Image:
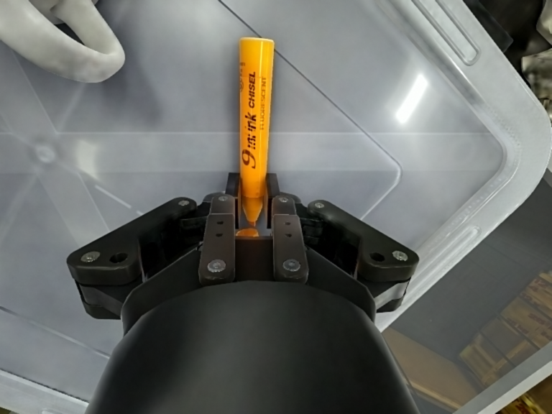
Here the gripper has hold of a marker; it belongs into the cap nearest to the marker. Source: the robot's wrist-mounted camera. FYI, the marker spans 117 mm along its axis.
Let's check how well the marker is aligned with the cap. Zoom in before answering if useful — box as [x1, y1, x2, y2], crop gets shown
[200, 170, 300, 270]
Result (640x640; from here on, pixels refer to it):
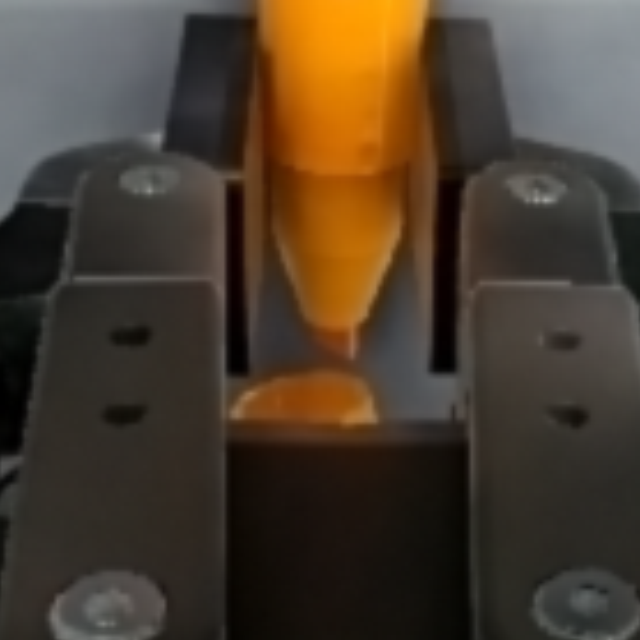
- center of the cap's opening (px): (300,402)
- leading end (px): (338,354)
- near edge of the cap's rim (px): (304,430)
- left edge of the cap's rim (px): (240,415)
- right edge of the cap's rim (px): (359,390)
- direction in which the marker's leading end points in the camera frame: [-0.06, 0.89, 0.44]
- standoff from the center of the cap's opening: 5 mm
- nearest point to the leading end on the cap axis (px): (292,365)
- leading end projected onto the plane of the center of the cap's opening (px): (346,392)
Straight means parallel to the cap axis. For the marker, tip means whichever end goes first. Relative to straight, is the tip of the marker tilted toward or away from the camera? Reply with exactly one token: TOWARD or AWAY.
AWAY
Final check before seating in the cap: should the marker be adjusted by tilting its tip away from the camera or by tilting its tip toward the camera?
It should be adjusted by tilting its tip 6° toward the camera.
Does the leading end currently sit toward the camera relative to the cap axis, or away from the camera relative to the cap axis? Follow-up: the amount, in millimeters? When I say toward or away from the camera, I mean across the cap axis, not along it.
0 mm
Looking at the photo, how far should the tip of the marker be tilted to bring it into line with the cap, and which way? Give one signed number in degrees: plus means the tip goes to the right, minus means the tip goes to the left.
11°
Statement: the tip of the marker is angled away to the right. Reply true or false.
false
